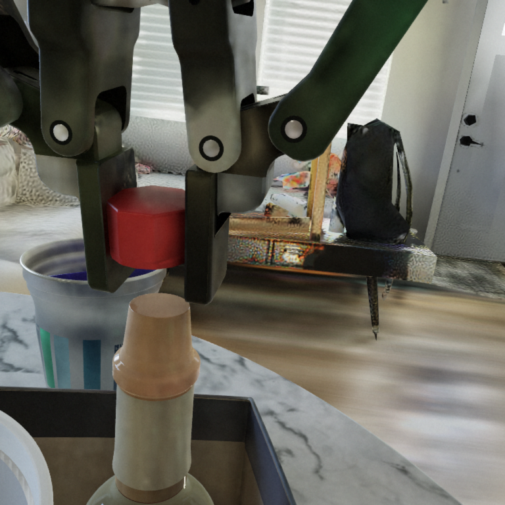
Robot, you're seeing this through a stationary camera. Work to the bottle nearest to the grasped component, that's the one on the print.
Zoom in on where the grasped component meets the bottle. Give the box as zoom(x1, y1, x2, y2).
zoom(20, 130, 220, 330)
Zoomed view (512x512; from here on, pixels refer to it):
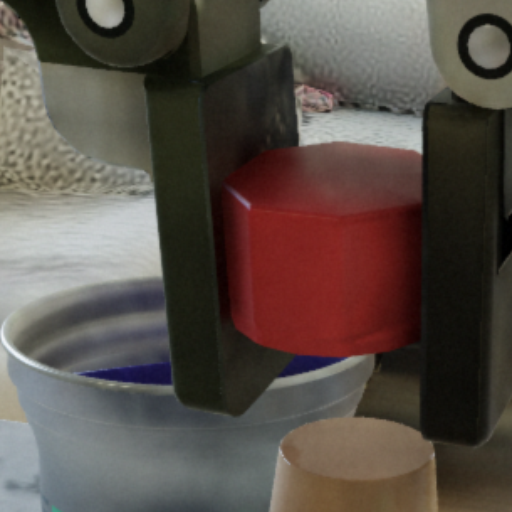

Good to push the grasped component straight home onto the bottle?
Not yet. Tilt the grasped component's back end 3.6° to the right and 6.9° away from the viewer, pivoting on its leading end. Shift the grasped component 2.4 mm to the right and 1.8 mm away from the viewer. Then guide it straight on.
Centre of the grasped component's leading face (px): [342, 307]
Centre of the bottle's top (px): [358, 446]
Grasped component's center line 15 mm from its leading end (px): [339, 176]
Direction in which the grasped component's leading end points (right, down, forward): [-0.06, 0.91, 0.42]
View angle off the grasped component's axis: 65.2°
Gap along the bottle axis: 17.3 mm
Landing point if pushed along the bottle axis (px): [336, 452]
